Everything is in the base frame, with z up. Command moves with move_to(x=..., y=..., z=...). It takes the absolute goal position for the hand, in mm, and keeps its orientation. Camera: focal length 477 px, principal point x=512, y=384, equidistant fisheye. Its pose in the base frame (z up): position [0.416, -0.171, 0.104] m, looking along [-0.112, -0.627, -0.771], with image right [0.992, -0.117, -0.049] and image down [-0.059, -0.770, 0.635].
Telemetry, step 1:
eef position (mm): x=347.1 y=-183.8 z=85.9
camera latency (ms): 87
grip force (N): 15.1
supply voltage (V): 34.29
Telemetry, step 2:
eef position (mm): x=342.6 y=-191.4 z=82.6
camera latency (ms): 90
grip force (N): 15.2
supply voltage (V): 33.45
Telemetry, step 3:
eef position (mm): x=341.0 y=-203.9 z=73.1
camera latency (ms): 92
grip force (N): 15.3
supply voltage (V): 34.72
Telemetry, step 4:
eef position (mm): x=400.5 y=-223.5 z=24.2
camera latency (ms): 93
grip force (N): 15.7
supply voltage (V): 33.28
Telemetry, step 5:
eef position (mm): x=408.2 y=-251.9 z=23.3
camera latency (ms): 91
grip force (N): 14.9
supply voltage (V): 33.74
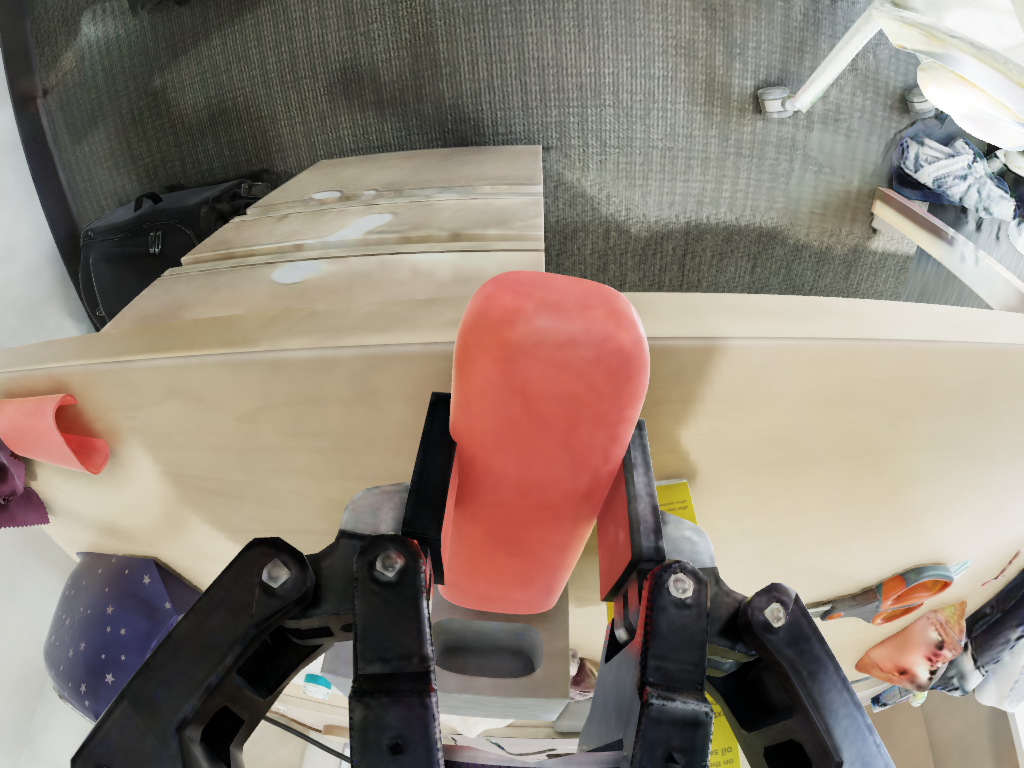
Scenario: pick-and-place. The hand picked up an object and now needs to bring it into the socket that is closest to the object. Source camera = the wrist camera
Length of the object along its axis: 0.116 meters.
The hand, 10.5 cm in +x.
move_to(x=513.2, y=-251.9, z=23.3)
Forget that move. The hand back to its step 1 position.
move_to(x=347.1, y=-183.8, z=85.9)
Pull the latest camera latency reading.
91 ms
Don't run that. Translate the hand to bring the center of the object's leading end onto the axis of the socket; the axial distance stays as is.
move_to(x=404.8, y=-251.3, z=41.3)
